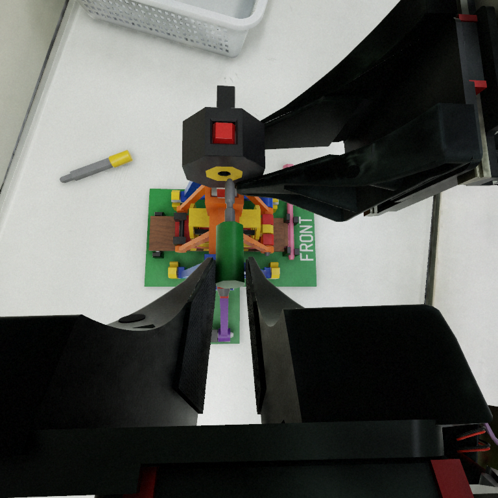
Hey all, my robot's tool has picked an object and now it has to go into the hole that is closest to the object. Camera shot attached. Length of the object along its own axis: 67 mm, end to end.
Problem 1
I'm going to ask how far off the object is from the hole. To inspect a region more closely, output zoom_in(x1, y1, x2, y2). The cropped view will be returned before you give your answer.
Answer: zoom_in(180, 140, 280, 240)
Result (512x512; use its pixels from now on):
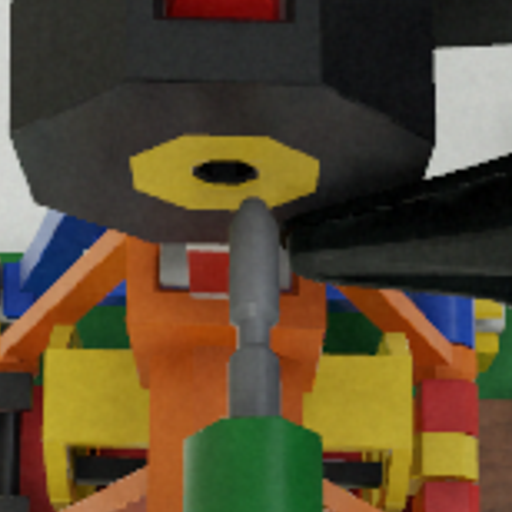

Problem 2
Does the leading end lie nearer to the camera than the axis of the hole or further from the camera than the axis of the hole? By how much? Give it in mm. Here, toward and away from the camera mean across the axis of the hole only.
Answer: further, 2 mm

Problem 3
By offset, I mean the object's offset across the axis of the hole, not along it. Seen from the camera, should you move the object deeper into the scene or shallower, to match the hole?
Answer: Shallower

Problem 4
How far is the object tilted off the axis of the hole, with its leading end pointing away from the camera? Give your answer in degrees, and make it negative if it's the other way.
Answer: 16

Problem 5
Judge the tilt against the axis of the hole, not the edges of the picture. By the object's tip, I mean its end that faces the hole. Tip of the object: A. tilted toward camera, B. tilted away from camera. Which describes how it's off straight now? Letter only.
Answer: B

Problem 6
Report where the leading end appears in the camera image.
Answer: (253, 202)

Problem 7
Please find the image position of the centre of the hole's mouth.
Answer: (225, 174)

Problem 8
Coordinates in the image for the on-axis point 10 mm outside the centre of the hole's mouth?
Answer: (226, 255)

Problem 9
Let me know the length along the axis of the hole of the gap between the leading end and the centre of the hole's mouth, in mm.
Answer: 3 mm

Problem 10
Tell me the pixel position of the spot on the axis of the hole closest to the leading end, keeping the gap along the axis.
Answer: (226, 197)

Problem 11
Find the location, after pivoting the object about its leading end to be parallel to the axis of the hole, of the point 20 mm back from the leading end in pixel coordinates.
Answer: (256, 364)

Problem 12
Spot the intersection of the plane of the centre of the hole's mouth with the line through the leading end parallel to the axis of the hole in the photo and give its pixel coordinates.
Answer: (253, 179)
